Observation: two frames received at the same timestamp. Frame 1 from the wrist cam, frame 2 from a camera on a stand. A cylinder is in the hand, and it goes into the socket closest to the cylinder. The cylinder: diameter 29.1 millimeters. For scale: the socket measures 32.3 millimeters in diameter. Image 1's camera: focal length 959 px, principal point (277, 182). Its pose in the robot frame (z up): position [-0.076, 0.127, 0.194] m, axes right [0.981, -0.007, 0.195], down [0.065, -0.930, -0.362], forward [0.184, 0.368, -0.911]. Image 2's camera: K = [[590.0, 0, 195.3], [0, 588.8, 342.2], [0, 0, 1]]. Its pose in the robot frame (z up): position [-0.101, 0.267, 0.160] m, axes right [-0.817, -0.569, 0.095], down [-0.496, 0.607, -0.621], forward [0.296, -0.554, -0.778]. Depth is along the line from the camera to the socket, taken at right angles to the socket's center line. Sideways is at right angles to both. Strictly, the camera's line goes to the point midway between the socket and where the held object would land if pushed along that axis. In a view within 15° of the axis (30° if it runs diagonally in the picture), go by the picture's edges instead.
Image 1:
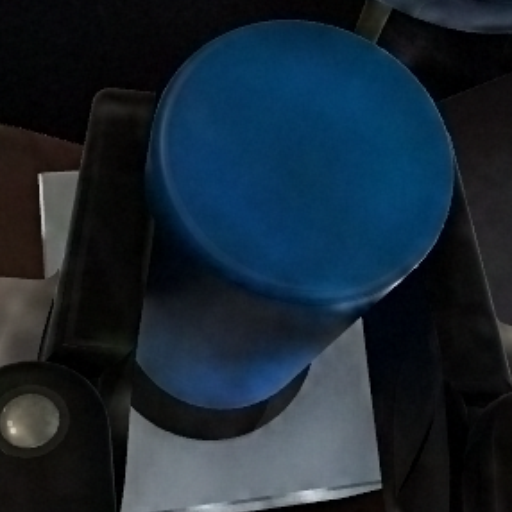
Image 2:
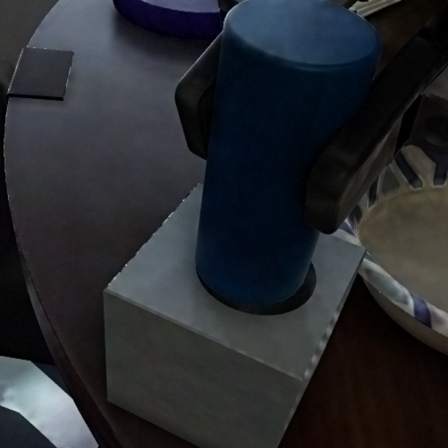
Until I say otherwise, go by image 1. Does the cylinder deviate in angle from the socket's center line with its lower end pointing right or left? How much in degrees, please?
Right, 1°
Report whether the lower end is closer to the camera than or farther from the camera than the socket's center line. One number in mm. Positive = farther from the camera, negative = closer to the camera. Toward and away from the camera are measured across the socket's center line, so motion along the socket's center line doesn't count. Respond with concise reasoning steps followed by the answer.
Image 1: lower end at (219, 311), socket at (210, 330)
Image 2: lower end at (250, 264), socket at (256, 269)
Let g be the gap along the axis, d the offset away from image 1's camera, and s the offset to the right in image 1
s ≈ -0.1 mm
In image 1 it looks 3.1 mm out along the axis: 0.25 g + 0.97 d = 3.1
In image 2 it looks 0.8 mm out along the axis: 0.73 g - 0.43 d + 0.53 s = 0.8
Solving: g = 2.6 mm, d = 2.5 mm
Final answer: 2.5
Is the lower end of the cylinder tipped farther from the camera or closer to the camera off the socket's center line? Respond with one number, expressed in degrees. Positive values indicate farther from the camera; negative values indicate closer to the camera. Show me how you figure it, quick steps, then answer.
Lower end at (219, 311)
50 mm back along its center line: (287, 188)
If it were straight, that would be at (288, 194)
The difference has a component of 4.0 px farther from the camera
At about 8.93 px/mm, that's 4.0 / 8.93 = 0.4 mm
Its upper end leans asin(0.4 / 50) = 0° that way
Final answer: 0
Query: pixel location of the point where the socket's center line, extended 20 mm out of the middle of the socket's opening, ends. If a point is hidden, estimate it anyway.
(229, 296)
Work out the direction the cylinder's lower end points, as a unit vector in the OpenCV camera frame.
[-0.19, 0.37, 0.91]
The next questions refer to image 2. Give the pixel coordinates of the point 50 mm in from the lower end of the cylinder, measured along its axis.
(292, 80)
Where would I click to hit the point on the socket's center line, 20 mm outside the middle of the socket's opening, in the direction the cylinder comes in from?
(270, 209)
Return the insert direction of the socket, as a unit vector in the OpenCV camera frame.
[-0.09, 0.62, 0.78]
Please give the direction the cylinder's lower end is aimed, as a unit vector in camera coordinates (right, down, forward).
[-0.09, 0.61, 0.79]
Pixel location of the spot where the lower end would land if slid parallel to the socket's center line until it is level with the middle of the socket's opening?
(248, 272)
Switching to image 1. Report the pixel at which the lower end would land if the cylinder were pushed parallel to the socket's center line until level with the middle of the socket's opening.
(217, 316)
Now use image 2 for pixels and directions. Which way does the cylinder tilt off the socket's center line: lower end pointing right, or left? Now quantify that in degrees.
0°
